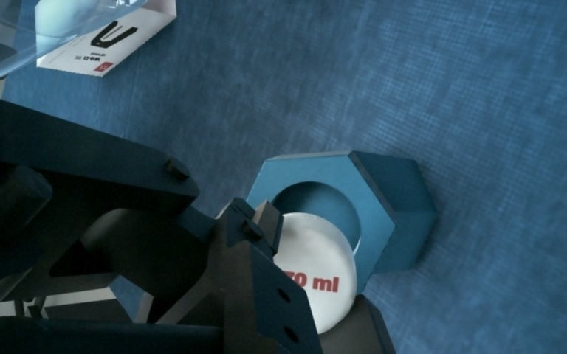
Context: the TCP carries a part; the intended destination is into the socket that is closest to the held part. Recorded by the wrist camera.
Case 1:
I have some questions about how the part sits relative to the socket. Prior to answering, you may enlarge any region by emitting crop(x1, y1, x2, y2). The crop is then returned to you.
crop(210, 120, 420, 330)
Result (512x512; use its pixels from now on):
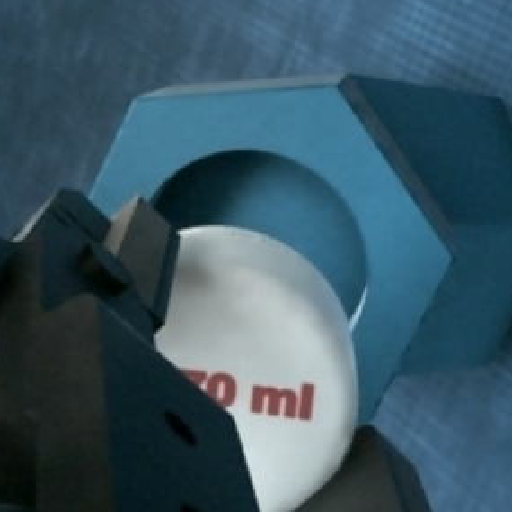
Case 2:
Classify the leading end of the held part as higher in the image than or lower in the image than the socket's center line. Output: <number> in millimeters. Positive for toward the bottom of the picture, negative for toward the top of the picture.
+4.5
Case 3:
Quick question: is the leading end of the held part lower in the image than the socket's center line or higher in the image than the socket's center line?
lower
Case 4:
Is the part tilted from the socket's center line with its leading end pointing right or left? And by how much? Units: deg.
5 degrees left
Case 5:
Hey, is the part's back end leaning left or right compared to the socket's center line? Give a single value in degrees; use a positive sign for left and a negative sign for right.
-5
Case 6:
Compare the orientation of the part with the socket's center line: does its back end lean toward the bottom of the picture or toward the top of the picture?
down
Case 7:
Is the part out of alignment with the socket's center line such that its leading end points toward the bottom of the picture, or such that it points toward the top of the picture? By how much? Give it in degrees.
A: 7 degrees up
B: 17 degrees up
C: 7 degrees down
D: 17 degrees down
A
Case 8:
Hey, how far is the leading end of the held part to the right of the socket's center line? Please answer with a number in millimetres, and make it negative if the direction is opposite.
+0.3
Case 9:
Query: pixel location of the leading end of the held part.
(223, 346)
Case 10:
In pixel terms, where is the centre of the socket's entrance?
(247, 267)
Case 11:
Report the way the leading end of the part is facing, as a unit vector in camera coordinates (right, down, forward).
[0.09, -0.23, 0.97]
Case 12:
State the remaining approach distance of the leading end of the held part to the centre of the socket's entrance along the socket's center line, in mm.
Unclear when looking along the axis: roughly 14 to 33 mm. A side view would settle it.
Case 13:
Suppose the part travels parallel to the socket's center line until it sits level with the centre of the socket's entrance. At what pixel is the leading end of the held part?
(249, 298)
